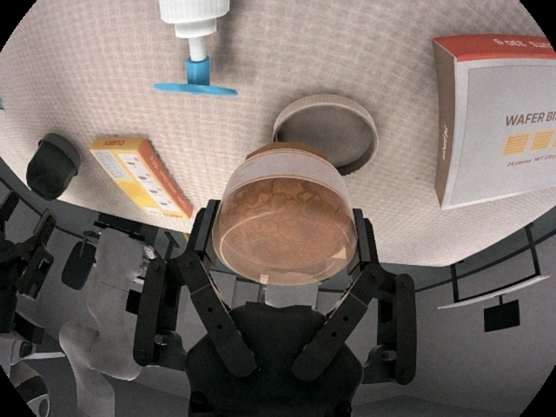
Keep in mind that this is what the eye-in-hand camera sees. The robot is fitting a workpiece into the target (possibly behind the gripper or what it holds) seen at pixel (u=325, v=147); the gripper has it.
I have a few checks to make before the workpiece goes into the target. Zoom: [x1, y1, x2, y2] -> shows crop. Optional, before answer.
[170, 50, 420, 300]
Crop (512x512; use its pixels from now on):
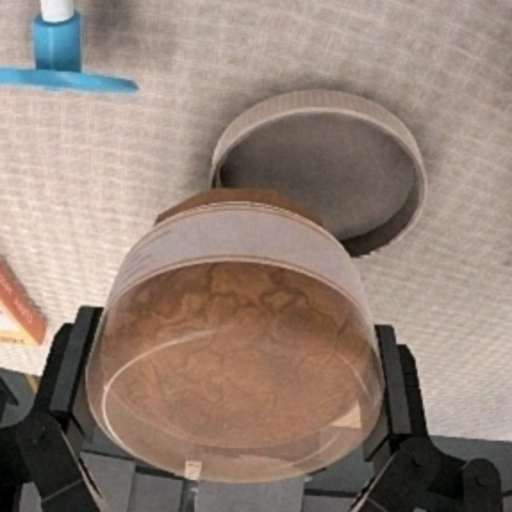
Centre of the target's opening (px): (318, 199)
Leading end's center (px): (239, 278)
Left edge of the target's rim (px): (215, 195)
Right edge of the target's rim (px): (417, 207)
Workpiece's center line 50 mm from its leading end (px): (233, 389)
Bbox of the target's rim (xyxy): [216, 113, 419, 262]
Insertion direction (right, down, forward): [0.11, -0.87, 0.49]
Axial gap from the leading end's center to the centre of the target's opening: 28.3 mm
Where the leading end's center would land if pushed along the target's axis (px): (245, 222)
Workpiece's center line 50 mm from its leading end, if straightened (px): (225, 409)
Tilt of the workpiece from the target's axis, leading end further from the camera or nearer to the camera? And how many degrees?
Further, 15.4 degrees
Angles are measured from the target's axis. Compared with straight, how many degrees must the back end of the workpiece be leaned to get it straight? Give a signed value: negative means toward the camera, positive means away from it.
+15.4°
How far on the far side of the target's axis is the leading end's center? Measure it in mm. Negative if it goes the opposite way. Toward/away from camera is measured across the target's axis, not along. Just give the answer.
+14.3
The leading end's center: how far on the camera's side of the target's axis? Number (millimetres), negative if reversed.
-14.3
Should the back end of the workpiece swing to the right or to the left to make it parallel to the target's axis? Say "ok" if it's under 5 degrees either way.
ok
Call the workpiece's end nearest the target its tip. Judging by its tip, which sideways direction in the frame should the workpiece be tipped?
Right
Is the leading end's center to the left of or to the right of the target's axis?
Left
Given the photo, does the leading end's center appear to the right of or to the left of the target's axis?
Left
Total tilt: 15.7 degrees
